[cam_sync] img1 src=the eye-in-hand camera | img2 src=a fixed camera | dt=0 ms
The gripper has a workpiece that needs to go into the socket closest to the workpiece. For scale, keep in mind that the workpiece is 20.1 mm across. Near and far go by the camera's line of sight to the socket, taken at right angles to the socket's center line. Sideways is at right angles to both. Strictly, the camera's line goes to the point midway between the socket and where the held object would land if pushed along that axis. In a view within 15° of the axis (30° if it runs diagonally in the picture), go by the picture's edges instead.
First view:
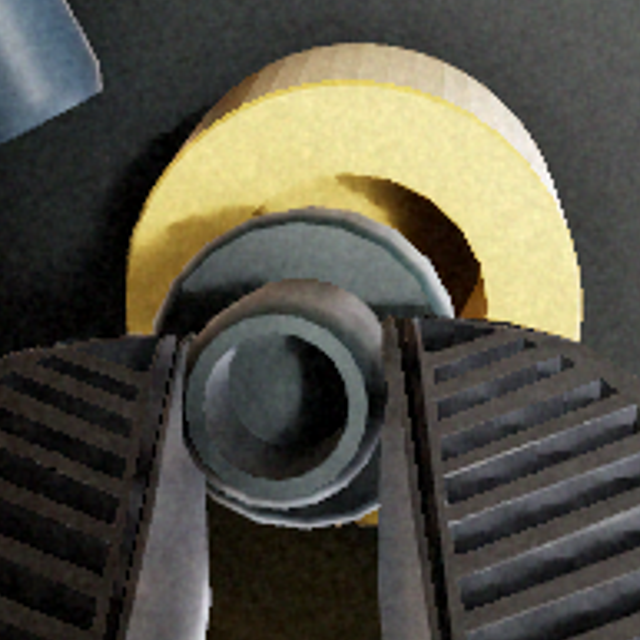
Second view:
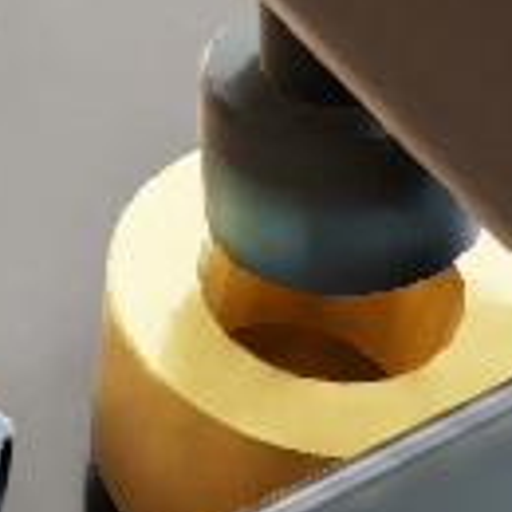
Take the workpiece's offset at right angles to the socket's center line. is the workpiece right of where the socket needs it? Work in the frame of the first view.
no

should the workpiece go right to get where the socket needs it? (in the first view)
yes

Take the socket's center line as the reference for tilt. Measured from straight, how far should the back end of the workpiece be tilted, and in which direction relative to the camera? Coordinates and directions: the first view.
11°, away from the camera

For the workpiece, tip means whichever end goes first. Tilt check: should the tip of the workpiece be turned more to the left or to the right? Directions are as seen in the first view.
left

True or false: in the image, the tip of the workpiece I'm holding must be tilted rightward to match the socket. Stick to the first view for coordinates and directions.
False

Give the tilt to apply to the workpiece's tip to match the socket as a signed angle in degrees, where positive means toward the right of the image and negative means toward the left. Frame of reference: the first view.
-3°
